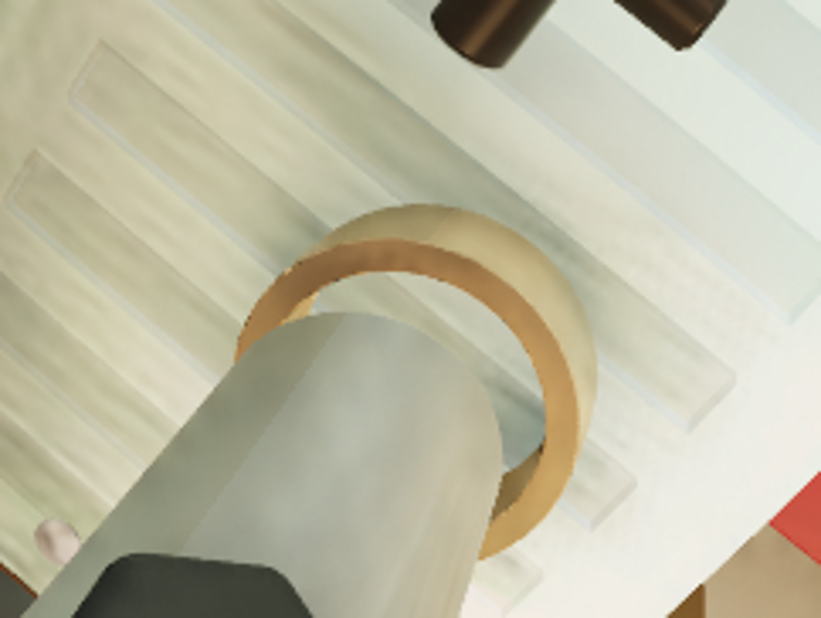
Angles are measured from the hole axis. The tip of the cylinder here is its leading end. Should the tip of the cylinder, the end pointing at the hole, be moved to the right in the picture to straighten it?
Yes

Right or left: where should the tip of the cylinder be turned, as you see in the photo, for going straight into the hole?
right

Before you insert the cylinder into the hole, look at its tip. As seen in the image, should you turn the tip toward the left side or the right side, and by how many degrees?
The right side, 4 degrees

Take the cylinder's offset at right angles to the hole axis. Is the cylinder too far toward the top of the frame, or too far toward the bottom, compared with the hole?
Too far toward the top
